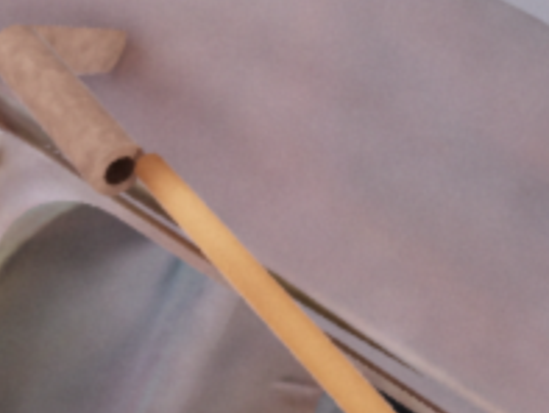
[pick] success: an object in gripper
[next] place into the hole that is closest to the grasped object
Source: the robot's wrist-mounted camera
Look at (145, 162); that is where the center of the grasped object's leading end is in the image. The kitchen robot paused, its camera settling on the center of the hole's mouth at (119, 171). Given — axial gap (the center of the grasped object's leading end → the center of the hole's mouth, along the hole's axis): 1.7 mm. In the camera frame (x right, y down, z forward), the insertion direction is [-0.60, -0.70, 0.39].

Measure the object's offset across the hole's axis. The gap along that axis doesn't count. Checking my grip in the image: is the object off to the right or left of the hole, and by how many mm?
Right, 5 mm

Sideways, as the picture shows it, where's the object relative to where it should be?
Too far right

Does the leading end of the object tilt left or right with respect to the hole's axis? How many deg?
0.5° left

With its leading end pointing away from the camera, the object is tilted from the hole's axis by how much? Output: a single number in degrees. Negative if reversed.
-0.4

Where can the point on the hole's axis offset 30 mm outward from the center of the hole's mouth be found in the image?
(197, 262)

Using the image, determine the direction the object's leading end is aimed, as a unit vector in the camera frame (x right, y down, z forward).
[-0.61, -0.69, 0.38]

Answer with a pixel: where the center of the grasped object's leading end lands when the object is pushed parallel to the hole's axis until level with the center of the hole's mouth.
(141, 158)

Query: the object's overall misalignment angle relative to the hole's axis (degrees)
0.6
